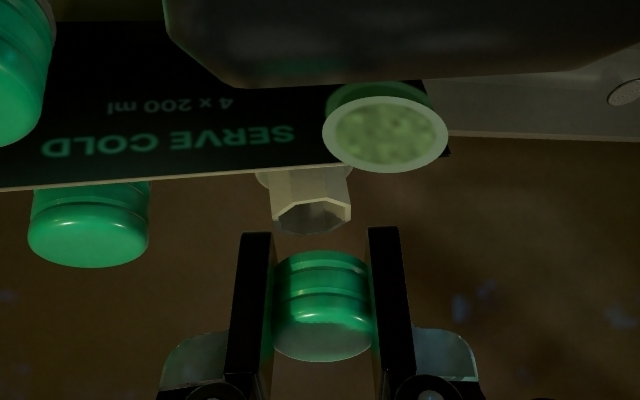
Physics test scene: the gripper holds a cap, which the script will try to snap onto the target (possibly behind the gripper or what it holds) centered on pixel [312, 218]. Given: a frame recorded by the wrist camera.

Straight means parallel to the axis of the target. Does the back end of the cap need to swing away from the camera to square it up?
Yes
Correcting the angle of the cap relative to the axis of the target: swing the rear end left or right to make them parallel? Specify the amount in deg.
6° right
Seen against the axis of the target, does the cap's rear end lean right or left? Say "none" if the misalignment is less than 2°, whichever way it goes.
left
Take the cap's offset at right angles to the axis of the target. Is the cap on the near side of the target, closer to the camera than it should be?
No
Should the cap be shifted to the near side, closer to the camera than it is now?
Yes
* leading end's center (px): [320, 279]
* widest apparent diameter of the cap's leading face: 102 px
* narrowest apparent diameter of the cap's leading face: 55 px
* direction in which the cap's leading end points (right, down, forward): [-0.02, -0.75, 0.66]
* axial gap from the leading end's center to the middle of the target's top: 12.3 mm
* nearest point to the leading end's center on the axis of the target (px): [319, 265]
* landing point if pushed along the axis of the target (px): [314, 234]
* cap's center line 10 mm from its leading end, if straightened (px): [326, 318]
